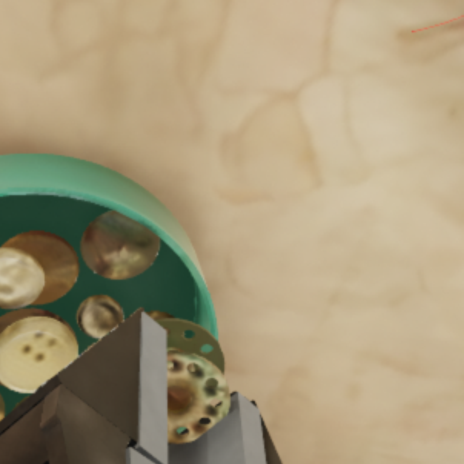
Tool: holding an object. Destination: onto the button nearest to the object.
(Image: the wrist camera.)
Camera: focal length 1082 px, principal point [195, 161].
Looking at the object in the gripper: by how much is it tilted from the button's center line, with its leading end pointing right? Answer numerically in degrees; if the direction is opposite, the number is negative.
7.4

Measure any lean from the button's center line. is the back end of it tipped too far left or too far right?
left

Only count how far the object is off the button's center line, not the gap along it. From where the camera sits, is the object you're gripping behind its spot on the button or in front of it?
Behind

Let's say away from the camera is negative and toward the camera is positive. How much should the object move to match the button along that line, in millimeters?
+4.1 mm

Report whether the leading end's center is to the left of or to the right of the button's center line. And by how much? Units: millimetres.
5.2 mm right

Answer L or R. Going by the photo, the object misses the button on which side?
R
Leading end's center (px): [171, 362]
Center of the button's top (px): [121, 247]
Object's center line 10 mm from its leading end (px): [172, 395]
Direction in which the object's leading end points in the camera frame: [-0.03, -0.44, 0.90]
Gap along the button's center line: 39.9 mm
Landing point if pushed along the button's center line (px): [146, 257]
